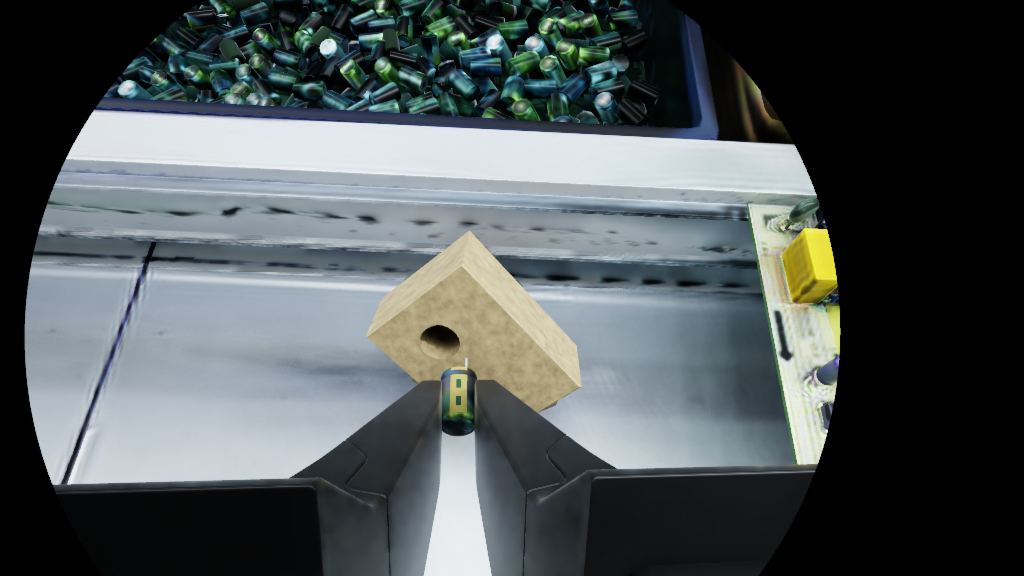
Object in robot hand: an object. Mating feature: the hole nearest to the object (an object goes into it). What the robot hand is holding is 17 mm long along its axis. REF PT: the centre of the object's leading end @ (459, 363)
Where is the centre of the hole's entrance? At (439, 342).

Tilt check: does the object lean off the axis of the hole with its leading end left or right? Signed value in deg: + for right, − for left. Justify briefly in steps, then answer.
Leading end at (459, 363)
10 mm back along its center line: (458, 397)
If it were straight, that would be at (454, 391)
The difference has a component of 5.6 px right
At about 4.58 px/mm, that's 5.6 / 4.58 = 1.2 mm
Its back end leans asin(1.2 / 10) = 7° that way, so its leading end points left
Answer: -7
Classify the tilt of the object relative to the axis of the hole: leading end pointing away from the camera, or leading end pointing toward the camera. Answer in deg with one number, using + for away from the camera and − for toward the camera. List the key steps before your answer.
Leading end at (459, 363)
10 mm back along its center line: (458, 397)
If it were straight, that would be at (454, 391)
The difference has a component of 6.4 px away from the camera
At about 3.53 px/mm, that's 6.4 / 3.53 = 1.8 mm
Its back end leans asin(1.8 / 10) = 10° that way, so its leading end points toward the camera
Answer: -10
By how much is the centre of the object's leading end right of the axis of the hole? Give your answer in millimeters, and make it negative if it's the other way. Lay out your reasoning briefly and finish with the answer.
Leading end at (459, 363), hole at (439, 342)
Gap along the axis ≈ 7.9 mm
Pushed straight in, it lands at (462, 343)
Its miss has a component of 22.9 px right
Scale that way ≈ 4.1 px/mm
Offset = 22.9 / 4.1 = 5.6 mm
Answer: 5.6
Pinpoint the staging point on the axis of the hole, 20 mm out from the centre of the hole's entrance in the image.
(427, 396)
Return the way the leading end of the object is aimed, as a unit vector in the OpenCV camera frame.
[-0.06, -0.66, 0.75]
